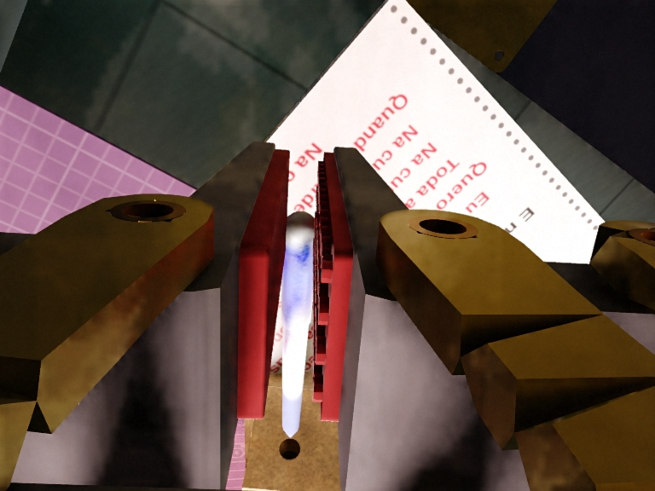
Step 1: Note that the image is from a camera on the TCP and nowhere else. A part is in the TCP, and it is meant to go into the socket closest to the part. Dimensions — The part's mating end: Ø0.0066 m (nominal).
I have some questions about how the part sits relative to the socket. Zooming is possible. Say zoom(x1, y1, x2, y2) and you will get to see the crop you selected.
zoom(240, 391, 340, 491)
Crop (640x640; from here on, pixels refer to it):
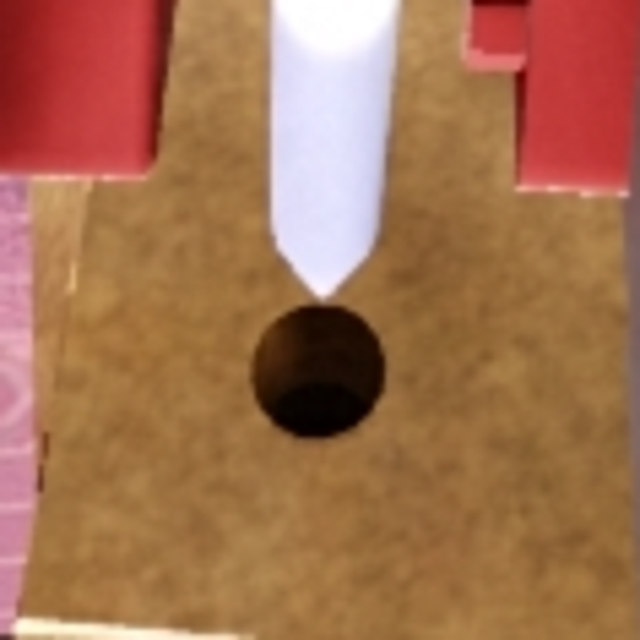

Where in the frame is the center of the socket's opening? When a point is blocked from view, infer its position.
x=318, y=370

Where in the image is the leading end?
x=322, y=284

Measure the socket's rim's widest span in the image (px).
139 px

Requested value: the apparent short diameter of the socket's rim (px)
132 px

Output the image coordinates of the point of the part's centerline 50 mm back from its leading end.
x=335, y=25

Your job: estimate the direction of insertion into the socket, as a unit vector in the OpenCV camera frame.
[-0.05, 0.68, 0.73]

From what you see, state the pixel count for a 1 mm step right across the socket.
14.4

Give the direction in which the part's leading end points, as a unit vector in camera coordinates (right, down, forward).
[-0.07, 0.57, 0.82]

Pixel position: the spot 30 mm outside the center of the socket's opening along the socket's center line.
x=317, y=178

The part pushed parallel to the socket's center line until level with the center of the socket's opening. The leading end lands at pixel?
x=322, y=351

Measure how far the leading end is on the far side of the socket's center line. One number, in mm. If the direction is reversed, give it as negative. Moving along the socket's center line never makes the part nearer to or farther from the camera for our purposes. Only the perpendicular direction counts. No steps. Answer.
1.3

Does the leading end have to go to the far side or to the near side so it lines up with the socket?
Near side

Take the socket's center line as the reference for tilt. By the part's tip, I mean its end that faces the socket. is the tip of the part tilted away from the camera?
yes
